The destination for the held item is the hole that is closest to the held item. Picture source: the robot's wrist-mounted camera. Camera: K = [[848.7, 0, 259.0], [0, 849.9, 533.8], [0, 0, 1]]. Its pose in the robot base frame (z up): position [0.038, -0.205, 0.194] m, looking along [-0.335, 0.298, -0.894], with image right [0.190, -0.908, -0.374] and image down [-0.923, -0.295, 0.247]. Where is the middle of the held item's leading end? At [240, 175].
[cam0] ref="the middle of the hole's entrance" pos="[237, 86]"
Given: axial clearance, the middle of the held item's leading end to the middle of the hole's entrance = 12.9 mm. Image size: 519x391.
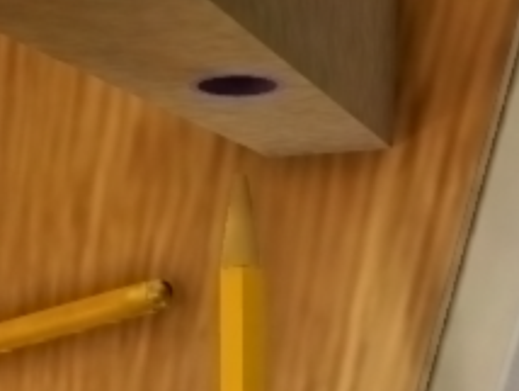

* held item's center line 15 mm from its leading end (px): [241, 274]
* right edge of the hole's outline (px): [278, 85]
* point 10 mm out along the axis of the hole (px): [239, 157]
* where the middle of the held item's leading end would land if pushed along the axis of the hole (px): [238, 83]

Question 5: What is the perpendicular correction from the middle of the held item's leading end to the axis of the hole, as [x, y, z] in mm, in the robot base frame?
[-0.2, 0.9, -1.6]

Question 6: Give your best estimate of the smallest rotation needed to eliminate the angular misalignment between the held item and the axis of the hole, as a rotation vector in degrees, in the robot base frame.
[2, -11, -4]

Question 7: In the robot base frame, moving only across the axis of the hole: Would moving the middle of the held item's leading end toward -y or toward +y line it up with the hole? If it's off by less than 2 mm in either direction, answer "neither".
neither

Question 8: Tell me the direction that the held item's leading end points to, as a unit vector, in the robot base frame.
[0.94, 0.28, -0.20]

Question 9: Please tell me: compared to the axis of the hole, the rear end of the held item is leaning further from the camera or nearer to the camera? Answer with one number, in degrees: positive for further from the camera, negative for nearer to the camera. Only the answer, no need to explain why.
-12

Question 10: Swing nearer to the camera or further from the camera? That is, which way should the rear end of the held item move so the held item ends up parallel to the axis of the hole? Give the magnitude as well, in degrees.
12° further
